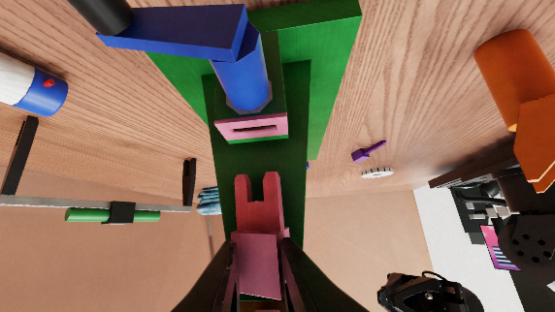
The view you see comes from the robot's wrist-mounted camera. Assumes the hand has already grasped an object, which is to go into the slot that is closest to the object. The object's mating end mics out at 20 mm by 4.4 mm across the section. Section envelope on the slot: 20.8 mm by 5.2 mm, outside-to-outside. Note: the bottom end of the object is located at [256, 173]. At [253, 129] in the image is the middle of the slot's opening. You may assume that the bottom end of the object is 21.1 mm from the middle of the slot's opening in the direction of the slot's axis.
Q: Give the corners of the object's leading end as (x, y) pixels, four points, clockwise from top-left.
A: [234, 175], [275, 171], [278, 171], [239, 175]
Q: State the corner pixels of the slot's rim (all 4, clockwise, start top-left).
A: [230, 129], [275, 125], [276, 129], [233, 134]
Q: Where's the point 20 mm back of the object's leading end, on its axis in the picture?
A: [259, 221]
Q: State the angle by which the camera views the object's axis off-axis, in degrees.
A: 87.2
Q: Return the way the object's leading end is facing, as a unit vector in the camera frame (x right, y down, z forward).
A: [-0.07, -0.98, 0.19]
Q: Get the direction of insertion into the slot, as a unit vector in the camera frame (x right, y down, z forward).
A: [-0.04, -0.93, 0.36]
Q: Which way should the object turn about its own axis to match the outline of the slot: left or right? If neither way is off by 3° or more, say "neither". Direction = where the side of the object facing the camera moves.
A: right
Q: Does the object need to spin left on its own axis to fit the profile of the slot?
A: no
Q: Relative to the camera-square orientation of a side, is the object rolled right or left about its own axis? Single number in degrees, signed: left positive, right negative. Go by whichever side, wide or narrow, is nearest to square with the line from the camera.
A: +27.3
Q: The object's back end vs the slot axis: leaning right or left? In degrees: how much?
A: 1.3° right
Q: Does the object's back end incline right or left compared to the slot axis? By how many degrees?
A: 1.3° right
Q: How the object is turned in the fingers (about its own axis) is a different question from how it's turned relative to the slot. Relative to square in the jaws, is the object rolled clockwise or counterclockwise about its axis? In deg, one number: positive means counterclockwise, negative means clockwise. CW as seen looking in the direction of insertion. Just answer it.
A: +28.1
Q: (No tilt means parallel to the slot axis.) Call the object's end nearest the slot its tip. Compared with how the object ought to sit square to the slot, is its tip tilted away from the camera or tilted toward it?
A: Toward it
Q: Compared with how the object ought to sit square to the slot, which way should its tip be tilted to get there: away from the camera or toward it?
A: Away from the camera
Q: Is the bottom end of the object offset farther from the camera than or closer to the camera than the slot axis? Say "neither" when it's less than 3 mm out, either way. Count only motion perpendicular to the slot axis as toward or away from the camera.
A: neither
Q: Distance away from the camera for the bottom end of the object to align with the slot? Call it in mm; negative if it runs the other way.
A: +1.7
